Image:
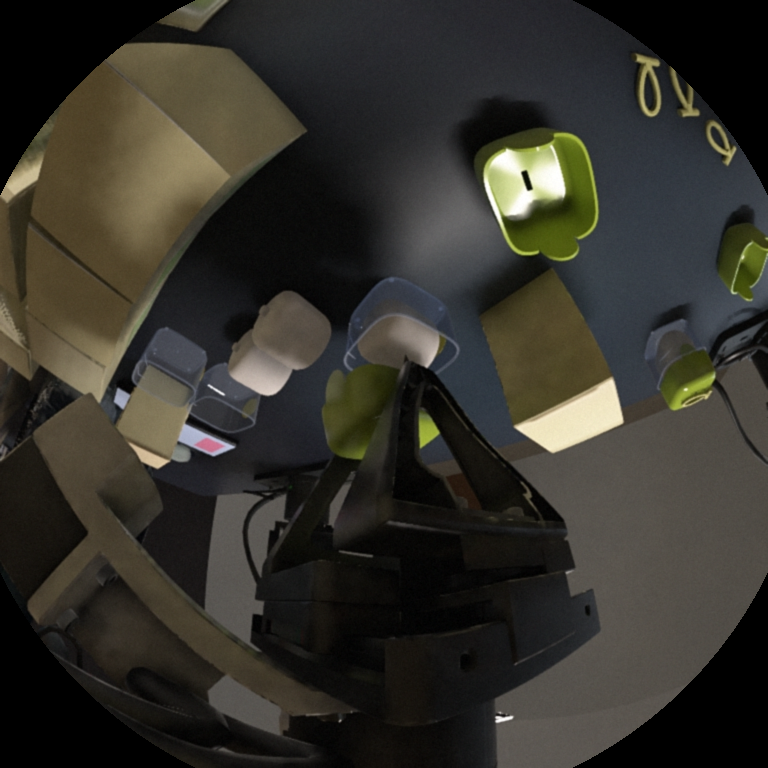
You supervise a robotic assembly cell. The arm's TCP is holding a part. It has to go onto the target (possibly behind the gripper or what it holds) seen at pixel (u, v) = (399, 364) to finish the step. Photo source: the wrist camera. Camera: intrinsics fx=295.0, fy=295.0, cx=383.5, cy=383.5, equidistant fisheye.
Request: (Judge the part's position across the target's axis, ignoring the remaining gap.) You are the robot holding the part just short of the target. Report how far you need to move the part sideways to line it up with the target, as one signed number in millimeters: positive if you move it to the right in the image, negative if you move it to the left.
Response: +11.0 mm
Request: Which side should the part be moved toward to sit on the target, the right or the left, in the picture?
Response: right
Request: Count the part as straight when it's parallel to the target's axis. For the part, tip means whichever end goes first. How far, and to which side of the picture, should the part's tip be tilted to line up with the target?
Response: 12° to the right
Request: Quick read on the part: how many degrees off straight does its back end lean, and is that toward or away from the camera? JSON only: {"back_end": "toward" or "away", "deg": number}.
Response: {"back_end": "toward", "deg": 3}
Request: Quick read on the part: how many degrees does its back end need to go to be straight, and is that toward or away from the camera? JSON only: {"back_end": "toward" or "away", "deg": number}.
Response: {"back_end": "away", "deg": 3}
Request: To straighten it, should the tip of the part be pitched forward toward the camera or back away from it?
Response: The tip should be pitched forward toward the camera.
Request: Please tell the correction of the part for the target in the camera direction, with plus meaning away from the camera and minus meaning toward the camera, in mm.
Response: -5.6 mm
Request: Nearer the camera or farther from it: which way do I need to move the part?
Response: Nearer the camera.
